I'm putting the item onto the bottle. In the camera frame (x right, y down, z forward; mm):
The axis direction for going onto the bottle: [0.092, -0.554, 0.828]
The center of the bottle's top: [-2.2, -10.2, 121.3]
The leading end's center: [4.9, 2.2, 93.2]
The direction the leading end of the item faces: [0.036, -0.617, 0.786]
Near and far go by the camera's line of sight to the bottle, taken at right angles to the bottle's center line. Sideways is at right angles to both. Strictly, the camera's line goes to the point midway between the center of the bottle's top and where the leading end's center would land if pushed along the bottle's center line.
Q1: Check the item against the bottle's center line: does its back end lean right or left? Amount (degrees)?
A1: 4° right
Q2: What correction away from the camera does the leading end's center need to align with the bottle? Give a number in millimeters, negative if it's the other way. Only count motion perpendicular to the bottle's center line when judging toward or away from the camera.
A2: 6.5
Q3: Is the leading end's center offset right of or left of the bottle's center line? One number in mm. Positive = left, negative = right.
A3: -9.1
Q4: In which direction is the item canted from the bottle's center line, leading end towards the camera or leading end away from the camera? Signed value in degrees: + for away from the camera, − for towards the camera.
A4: -4
